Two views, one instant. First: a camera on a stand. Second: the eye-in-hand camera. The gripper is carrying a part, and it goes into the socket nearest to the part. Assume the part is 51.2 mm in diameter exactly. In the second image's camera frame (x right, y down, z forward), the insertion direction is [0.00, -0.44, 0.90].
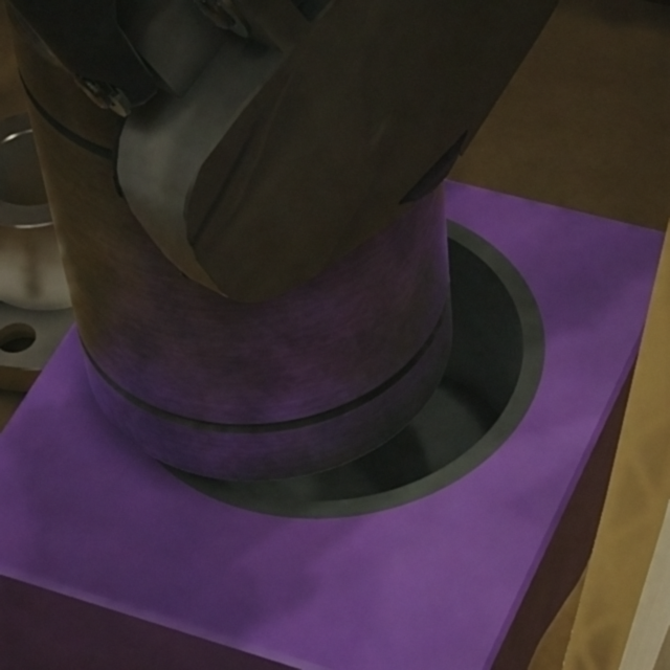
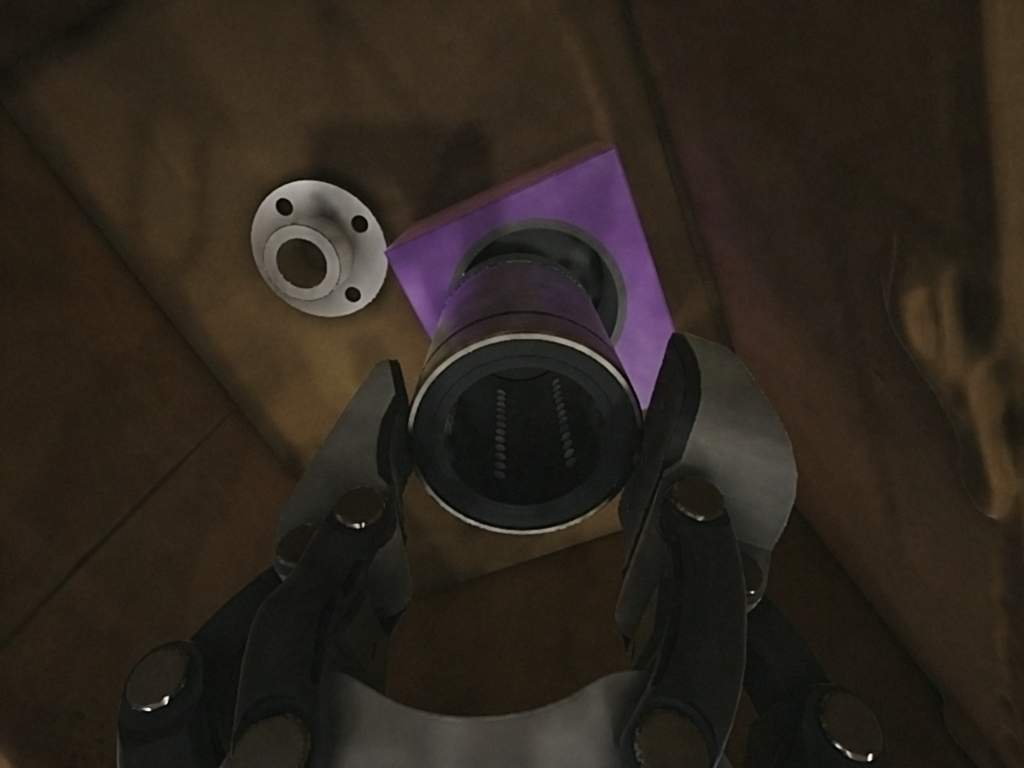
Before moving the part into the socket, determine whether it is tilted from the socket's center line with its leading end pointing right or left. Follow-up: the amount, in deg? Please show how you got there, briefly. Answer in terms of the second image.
Leading end at (518, 330)
50 mm back along its center line: (522, 399)
If it were straight, that would be at (519, 399)
The difference has a component of 2.8 px right
At about 4.03 px/mm, that's 2.8 / 4.03 = 0.7 mm
Its back end leans asin(0.7 / 50) = 1° that way, so its leading end points left
=> left, 1°
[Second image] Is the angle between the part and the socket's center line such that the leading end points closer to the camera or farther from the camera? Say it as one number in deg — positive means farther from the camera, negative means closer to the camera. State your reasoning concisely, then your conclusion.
Leading end at (518, 330)
50 mm back along its center line: (522, 399)
If it were straight, that would be at (519, 399)
The difference has a component of 0.4 px farther from the camera
At about 3.57 px/mm, that's 0.4 / 3.57 = 0.1 mm
Its back end leans asin(0.1 / 50) = 0° that way
=> 0
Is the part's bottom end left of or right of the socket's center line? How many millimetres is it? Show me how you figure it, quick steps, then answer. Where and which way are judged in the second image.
Leading end at (518, 330), socket at (536, 311)
Gap along the axis ≈ 2.2 mm
Pushed straight in, it lands at (518, 327)
Its miss has a component of 19.6 px left
Scale that way ≈ 2.99 px/mm
Offset = 19.6 / 2.99 = 6.6 mm
=> left, 6.6 mm
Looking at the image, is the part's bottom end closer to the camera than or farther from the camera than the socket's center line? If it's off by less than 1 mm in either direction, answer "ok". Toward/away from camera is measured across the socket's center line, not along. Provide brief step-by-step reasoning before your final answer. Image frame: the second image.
The second image: leading end at (518, 330), socket at (536, 311)
The first image: leading end at (269, 339), socket at (330, 350)
Let g be the gap along the axis, d the offset away from the second image's camera, and s the offset to the right in the second image
s ≈ -6.5 mm
In the second image it looks 5.4 mm out along the axis: 0.31 g + 0.95 d + 0.06 s = 5.4
In the first image it looks 2.5 mm out along the axis: 0.67 g - 0.49 d - 0.55 s = 2.5
Solving: g = 2.3 mm, d = 5.3 mm
=> farther
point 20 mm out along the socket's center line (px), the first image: (317, 250)
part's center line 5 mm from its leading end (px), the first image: (265, 315)
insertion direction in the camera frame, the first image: [0.08, 0.67, 0.74]
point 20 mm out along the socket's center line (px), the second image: (539, 332)
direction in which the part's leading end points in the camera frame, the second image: [-0.01, -0.44, 0.90]
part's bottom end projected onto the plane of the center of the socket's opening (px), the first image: (270, 350)
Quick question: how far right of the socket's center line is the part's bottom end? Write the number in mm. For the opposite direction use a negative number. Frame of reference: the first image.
-8.3
